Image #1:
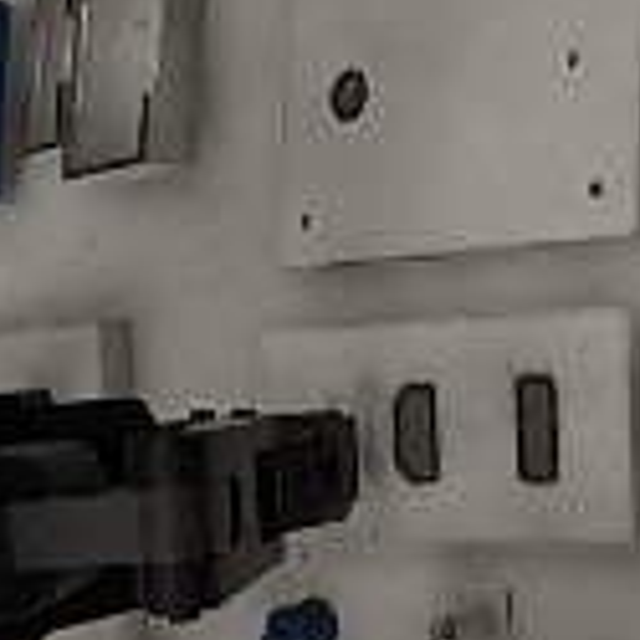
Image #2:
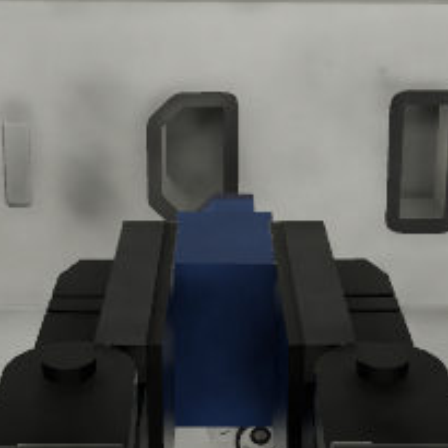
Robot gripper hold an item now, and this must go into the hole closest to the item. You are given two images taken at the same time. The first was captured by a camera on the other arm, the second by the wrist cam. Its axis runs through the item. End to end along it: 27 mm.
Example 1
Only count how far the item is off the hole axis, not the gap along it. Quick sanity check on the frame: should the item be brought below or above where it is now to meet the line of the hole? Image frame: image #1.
Above

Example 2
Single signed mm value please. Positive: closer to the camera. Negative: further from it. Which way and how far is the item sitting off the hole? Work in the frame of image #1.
4.8

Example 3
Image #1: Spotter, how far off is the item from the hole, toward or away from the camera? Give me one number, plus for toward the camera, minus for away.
+4.8 mm

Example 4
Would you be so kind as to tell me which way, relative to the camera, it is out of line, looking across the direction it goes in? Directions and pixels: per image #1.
Toward the camera
